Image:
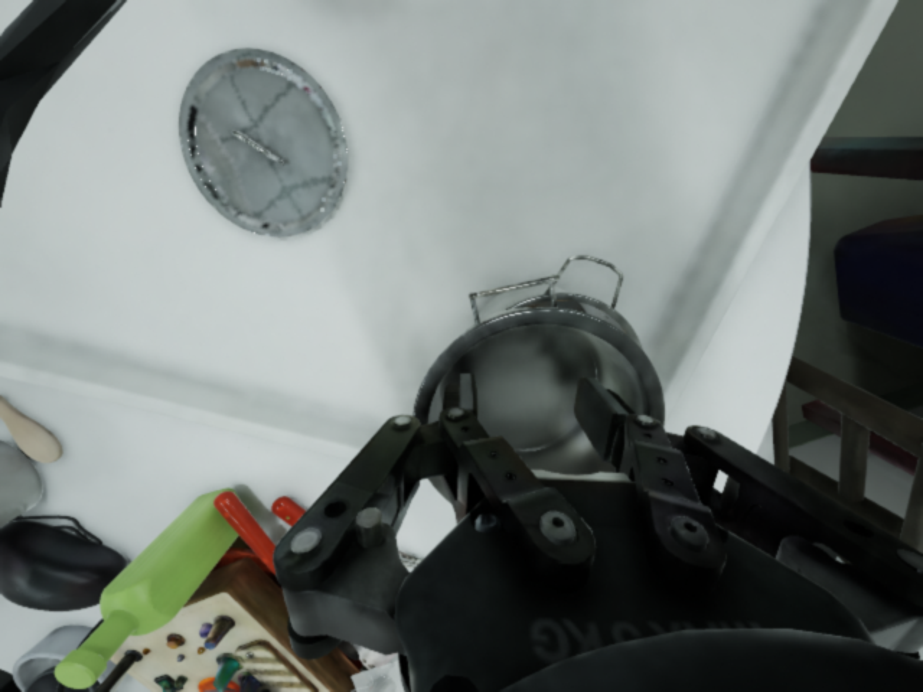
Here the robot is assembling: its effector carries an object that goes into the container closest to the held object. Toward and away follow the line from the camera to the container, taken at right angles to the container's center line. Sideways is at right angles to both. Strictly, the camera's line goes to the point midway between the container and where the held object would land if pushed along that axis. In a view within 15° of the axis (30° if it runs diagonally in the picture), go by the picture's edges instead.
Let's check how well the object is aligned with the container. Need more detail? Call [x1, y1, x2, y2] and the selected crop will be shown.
[340, 160, 720, 540]
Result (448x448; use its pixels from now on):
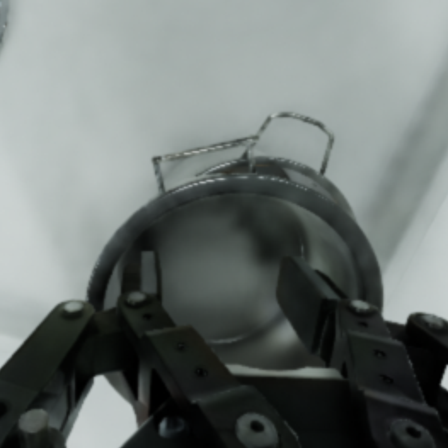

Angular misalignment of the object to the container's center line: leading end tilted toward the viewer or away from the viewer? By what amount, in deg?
0 degrees

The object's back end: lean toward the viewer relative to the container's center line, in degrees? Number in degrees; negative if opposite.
0

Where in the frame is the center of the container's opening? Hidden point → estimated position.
(252, 262)

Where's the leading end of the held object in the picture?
(212, 265)

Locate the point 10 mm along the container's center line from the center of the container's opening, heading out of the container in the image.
(258, 272)

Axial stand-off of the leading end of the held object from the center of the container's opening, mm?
2 mm

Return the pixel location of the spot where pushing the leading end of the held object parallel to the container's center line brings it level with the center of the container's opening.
(211, 264)
